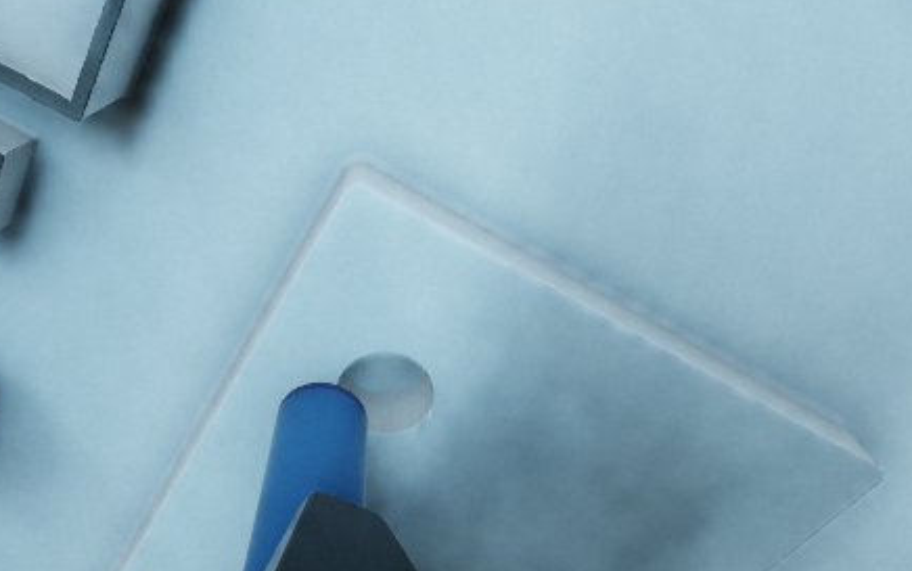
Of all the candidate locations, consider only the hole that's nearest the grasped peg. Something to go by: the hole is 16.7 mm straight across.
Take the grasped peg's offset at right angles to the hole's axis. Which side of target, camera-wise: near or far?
Far.
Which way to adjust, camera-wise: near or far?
Near.
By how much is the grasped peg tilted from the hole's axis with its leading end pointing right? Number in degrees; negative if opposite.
0
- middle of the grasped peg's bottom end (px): (322, 418)
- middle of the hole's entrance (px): (384, 395)
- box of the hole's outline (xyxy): [336, 354, 433, 434]
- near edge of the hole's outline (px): (387, 353)
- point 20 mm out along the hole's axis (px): (386, 468)
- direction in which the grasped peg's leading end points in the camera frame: [0.11, -0.47, 0.87]
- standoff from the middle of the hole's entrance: 1 mm
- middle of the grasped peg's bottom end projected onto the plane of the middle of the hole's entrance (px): (322, 415)
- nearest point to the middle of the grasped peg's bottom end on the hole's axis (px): (384, 398)
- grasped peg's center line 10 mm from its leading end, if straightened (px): (318, 453)
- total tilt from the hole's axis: 1°
